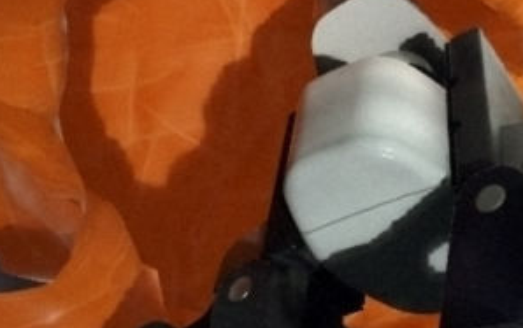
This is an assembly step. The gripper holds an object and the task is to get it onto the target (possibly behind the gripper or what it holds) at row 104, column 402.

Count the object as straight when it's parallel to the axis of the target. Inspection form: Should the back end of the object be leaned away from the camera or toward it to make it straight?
The back end should be leaned 21° toward the camera.
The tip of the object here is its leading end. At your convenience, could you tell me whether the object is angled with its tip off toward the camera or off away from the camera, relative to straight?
Toward
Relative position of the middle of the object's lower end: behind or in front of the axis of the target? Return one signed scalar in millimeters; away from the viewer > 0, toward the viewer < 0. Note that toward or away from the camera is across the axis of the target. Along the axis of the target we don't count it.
3.1
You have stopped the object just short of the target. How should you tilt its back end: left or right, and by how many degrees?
Right, 13°
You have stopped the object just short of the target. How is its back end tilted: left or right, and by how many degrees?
Left, 13°
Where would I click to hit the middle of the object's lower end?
(403,152)
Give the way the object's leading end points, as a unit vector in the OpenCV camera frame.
[-0.01, -0.68, 0.73]
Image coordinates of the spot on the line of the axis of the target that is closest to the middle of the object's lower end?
(412,133)
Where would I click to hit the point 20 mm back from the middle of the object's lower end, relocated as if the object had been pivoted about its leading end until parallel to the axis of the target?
(416,199)
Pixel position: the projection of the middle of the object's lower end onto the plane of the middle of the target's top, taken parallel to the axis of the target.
(394,121)
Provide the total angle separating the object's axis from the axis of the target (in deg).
24 deg
